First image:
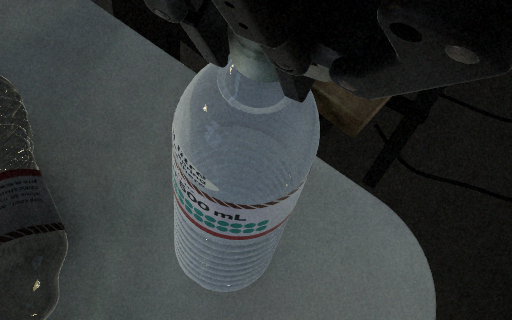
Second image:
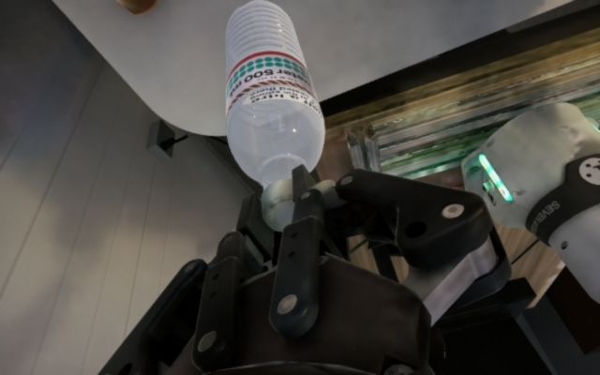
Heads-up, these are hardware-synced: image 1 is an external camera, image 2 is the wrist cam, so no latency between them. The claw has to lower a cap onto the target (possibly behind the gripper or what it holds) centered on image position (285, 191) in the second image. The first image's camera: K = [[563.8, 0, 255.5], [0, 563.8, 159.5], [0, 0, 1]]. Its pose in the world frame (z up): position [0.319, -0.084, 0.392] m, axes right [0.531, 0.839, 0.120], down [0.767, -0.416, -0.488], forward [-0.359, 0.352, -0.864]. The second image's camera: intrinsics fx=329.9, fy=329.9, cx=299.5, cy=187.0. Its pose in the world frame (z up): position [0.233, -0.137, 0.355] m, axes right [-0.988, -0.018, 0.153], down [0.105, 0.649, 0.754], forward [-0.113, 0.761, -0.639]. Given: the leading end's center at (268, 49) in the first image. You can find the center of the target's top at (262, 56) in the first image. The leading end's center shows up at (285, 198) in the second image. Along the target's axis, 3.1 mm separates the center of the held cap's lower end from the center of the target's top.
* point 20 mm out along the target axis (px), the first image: (270, 16)
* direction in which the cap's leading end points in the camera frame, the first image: [0.02, 0.42, 0.91]
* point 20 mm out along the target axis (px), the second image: (290, 221)
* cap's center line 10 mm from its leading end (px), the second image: (288, 210)
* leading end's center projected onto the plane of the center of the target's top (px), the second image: (285, 193)
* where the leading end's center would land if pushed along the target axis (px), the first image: (267, 55)
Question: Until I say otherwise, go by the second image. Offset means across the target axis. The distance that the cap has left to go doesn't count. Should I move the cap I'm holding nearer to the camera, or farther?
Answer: I should move it nearer.
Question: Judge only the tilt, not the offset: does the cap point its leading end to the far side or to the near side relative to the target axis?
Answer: far side
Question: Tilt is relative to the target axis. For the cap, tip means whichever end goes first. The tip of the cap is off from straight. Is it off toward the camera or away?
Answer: away
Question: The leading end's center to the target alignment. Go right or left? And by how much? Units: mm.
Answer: 0.5 mm right
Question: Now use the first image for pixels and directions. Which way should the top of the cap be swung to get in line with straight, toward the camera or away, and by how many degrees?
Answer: Away from the camera, 6°
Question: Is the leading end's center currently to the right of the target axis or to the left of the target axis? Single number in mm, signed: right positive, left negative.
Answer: +1.7
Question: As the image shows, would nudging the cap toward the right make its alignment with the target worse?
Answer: Yes
